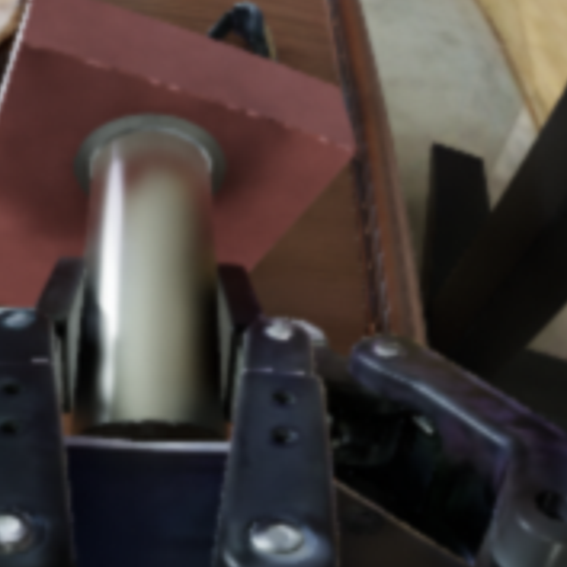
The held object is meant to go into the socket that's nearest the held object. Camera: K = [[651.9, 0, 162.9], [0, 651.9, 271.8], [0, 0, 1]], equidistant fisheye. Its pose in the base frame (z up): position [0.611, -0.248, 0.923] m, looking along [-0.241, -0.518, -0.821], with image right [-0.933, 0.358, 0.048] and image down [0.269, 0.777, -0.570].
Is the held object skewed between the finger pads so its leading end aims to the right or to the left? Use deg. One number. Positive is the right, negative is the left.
-1
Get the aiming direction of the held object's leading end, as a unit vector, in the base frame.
[-0.35, -0.93, -0.04]
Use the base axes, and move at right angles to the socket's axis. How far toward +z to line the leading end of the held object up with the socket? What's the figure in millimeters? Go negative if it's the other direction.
-0.2
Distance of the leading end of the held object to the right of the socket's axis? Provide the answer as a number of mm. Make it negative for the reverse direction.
0.3
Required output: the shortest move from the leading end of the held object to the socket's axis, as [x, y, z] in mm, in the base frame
[0.2, -0.1, -0.2]
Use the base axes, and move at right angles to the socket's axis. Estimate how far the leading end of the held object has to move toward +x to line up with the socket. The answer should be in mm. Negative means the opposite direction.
0.2
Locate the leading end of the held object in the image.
[151, 175]
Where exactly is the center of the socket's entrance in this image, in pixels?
[150, 170]
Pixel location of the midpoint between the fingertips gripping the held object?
[150, 296]
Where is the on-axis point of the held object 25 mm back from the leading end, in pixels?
[150, 247]
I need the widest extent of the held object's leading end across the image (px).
117
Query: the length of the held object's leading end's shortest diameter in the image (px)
84
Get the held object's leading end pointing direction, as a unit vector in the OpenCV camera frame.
[-0.01, -0.80, 0.60]
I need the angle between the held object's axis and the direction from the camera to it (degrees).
44
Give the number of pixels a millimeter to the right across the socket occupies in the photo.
3.7
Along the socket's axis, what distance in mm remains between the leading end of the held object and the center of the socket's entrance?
1.8 mm
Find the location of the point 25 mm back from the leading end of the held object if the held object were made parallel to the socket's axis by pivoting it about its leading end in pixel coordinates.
[151, 250]
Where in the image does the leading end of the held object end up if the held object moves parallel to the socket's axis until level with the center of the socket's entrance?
[151, 170]
